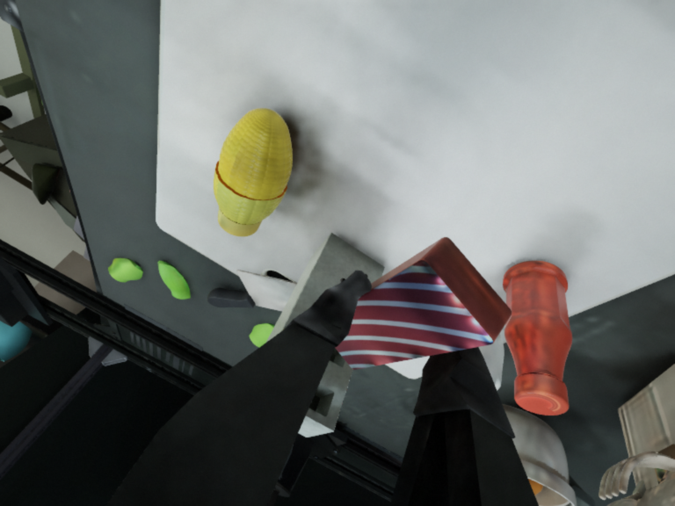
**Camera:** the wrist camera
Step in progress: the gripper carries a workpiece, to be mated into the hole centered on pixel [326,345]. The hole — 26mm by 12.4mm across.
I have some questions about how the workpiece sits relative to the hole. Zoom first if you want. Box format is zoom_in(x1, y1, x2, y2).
zoom_in(210, 110, 580, 480)
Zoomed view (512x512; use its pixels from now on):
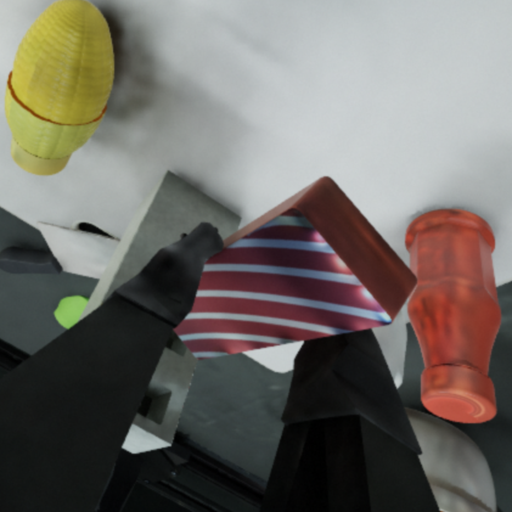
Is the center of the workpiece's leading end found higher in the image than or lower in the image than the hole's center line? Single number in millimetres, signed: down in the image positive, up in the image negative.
8.8
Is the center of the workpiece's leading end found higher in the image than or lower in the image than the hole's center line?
lower
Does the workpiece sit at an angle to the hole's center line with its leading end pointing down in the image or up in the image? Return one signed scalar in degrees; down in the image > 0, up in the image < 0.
-9
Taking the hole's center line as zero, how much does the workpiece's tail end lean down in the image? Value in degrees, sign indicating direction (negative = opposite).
9
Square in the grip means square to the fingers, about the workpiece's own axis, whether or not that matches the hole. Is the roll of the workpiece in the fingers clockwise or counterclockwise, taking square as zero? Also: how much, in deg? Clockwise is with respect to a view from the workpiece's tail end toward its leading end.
clockwise, 21 degrees
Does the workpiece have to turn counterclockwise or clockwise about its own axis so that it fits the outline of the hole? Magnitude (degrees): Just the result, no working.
counterclockwise, 22 degrees
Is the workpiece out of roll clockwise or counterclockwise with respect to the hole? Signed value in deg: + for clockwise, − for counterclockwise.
22
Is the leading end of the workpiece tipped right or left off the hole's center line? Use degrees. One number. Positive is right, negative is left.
5
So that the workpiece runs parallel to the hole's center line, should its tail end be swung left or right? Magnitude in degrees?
right, 5 degrees
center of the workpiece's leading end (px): [183, 316]
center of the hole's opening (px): [160, 326]
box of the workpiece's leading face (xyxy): [144, 273, 221, 361]
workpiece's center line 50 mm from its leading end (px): [274, 279]
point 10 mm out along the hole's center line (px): [172, 318]
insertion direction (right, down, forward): [-0.46, 0.49, 0.74]
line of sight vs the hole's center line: 31 degrees
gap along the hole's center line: 36.0 mm
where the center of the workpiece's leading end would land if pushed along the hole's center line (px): [137, 346]
